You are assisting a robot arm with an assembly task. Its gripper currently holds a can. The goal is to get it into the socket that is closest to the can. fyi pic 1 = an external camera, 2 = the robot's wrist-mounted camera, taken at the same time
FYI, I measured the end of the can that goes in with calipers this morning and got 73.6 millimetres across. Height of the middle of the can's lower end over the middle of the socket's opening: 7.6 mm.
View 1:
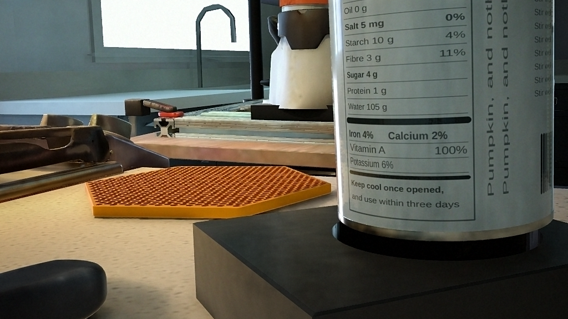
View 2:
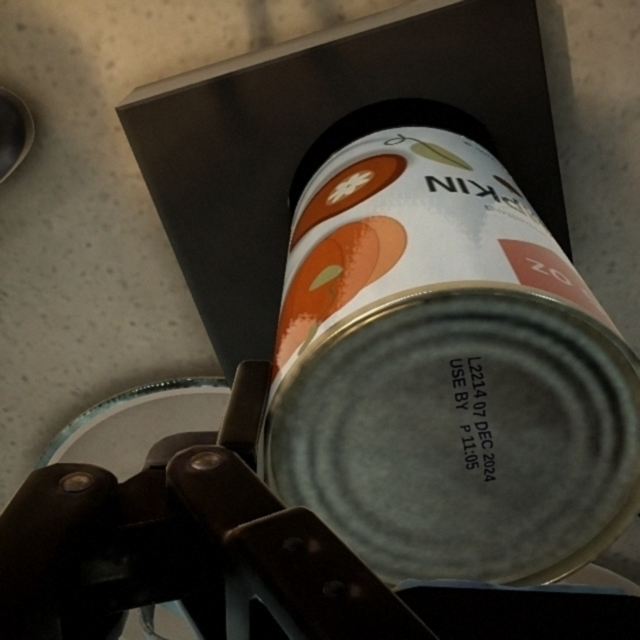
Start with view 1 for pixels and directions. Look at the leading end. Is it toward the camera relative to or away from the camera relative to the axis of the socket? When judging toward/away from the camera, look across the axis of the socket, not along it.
Toward
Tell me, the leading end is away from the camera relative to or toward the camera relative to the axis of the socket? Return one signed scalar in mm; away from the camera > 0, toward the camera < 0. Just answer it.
-4.9
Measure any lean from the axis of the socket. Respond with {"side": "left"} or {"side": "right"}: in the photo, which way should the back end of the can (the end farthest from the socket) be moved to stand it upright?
{"side": "right"}
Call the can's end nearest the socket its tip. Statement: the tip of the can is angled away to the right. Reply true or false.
true
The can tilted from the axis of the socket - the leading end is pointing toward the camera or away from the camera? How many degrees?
Away, 1°
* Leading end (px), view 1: [441, 213]
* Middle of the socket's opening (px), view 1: [433, 230]
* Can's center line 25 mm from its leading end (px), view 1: [440, 143]
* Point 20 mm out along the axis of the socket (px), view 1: [433, 176]
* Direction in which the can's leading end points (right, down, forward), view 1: [0.06, 0.99, 0.14]
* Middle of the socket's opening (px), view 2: [402, 216]
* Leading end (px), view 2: [407, 241]
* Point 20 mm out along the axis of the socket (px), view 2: [410, 239]
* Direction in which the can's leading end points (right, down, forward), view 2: [0.01, -0.47, 0.88]
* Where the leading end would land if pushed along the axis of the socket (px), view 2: [404, 232]
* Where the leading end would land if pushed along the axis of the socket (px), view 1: [441, 234]
